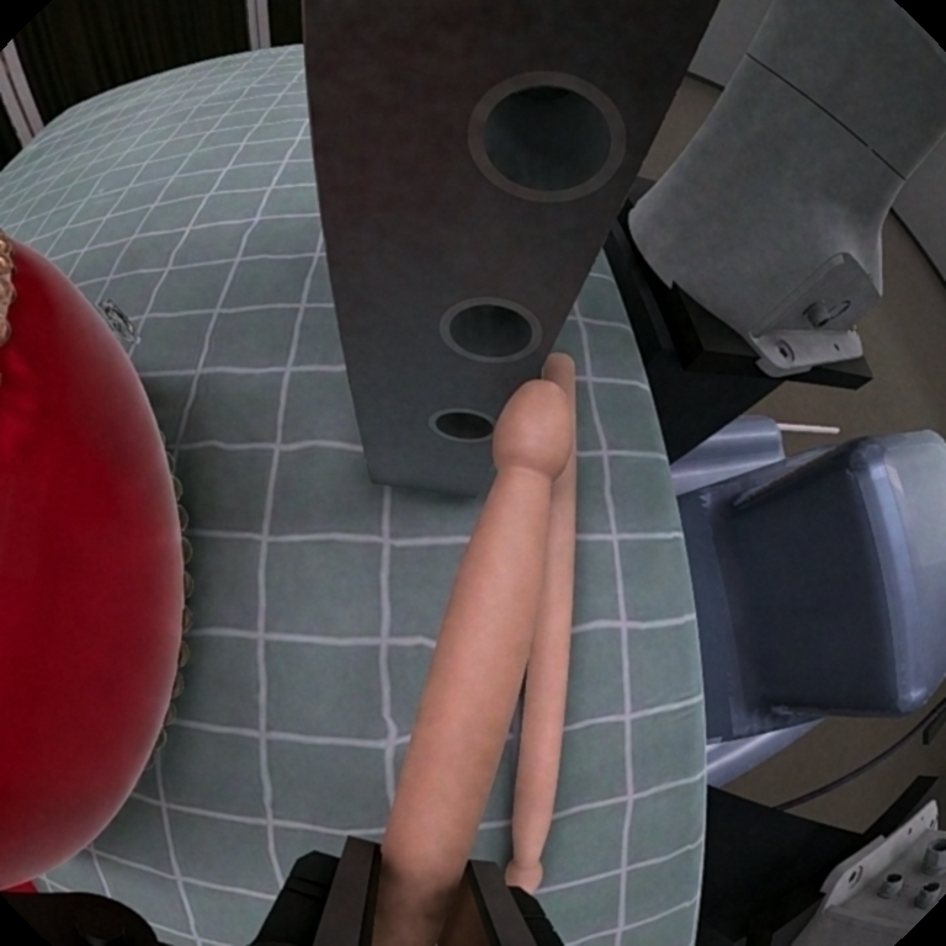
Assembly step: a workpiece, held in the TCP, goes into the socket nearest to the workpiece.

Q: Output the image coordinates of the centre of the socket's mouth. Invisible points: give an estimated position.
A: (490, 332)
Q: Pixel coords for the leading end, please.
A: (545, 385)
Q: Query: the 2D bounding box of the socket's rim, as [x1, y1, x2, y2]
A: [449, 304, 532, 357]
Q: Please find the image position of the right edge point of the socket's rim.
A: (532, 335)
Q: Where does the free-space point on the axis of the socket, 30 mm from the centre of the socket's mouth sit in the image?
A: (475, 481)
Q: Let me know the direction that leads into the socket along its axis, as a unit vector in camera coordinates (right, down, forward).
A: [0.10, -0.93, 0.36]
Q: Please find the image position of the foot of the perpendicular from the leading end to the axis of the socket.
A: (487, 366)
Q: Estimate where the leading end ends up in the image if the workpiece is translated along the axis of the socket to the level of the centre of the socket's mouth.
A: (545, 352)
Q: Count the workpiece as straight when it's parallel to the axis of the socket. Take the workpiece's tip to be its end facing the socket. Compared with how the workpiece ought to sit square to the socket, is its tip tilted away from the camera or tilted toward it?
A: Toward it
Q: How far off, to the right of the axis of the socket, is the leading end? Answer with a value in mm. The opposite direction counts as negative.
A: 10.8
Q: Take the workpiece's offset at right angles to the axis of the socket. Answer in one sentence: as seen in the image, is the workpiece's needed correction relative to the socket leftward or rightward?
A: Its needed correction is leftward.
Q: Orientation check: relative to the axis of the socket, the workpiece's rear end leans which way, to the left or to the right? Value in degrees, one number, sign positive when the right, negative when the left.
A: -9
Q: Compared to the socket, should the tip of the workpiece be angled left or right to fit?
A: Left.
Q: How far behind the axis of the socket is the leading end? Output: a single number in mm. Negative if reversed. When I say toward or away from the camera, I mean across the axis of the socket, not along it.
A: 5.0
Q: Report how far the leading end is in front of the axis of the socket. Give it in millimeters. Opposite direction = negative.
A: -5.0
